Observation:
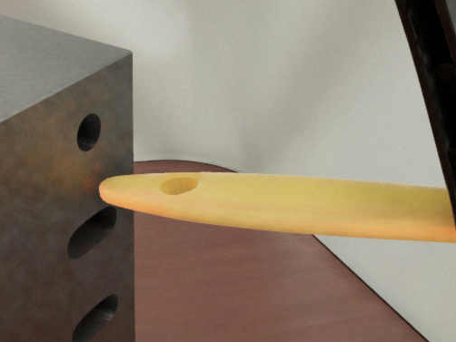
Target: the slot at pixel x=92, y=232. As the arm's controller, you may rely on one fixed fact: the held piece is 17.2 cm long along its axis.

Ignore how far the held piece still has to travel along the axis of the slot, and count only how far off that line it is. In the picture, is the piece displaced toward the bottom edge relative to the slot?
No

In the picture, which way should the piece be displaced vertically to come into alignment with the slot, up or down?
Down

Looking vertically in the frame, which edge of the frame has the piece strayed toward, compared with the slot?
The top edge

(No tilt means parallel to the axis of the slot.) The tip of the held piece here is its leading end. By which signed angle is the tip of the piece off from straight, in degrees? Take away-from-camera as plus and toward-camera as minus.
-2°

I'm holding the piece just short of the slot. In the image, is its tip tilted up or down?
Down

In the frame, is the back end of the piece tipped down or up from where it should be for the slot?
up

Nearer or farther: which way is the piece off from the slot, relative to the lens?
Nearer

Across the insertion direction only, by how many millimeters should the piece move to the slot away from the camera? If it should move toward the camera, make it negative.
+5.6 mm

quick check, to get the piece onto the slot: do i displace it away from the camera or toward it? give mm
away from the camera, 5.6 mm
